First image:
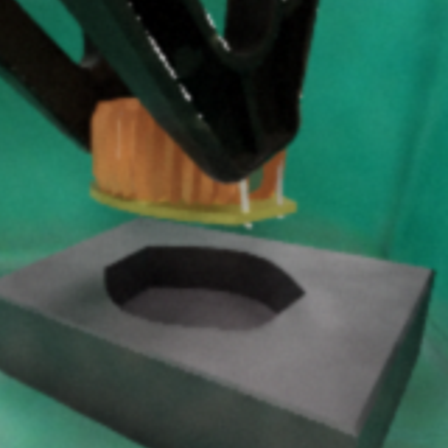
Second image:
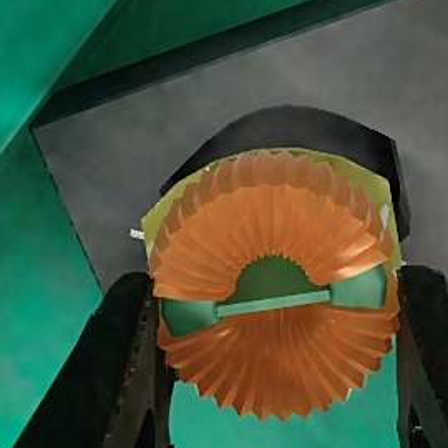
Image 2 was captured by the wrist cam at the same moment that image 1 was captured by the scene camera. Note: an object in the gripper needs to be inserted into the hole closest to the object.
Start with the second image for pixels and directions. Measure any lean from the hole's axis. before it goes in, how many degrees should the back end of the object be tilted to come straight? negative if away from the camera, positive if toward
-7°
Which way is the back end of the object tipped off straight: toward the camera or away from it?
The back end is tipped toward the camera.
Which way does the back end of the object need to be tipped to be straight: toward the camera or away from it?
The back end needs to be tipped away from the camera.
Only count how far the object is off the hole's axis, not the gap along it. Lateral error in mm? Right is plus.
-3.1 mm
